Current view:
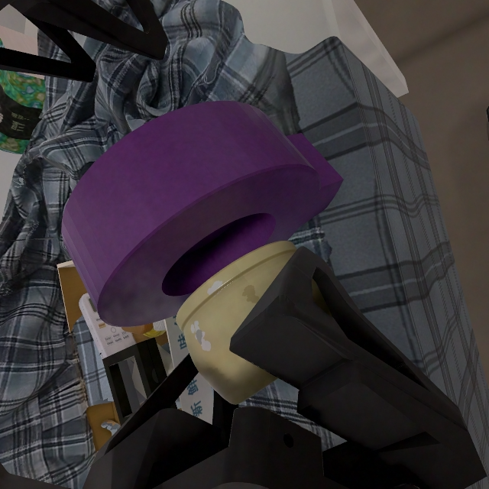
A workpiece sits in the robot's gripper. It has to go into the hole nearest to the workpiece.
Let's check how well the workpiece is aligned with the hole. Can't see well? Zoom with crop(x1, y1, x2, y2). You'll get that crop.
crop(20, 120, 300, 400)
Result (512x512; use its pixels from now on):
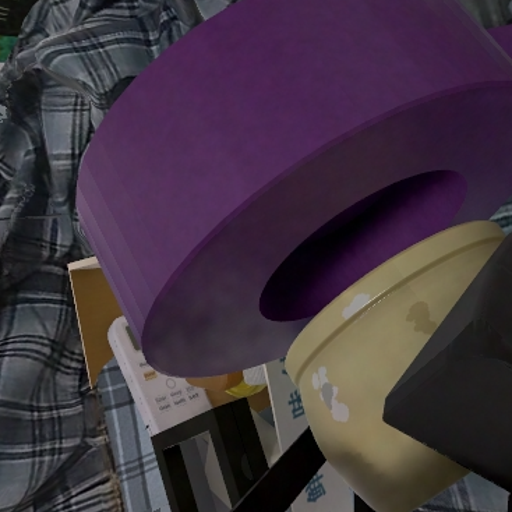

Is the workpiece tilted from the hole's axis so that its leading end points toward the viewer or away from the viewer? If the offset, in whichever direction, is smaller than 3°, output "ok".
ok

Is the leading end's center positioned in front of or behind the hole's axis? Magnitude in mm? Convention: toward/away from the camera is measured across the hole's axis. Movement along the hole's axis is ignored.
in front, 19.7 mm

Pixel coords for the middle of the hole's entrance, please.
[369, 251]

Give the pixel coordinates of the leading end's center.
[395, 297]

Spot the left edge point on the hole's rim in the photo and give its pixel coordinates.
[267, 319]

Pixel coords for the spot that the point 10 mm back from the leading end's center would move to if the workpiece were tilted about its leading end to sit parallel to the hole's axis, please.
[414, 327]

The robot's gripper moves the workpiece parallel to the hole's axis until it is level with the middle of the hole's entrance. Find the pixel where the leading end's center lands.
[353, 235]
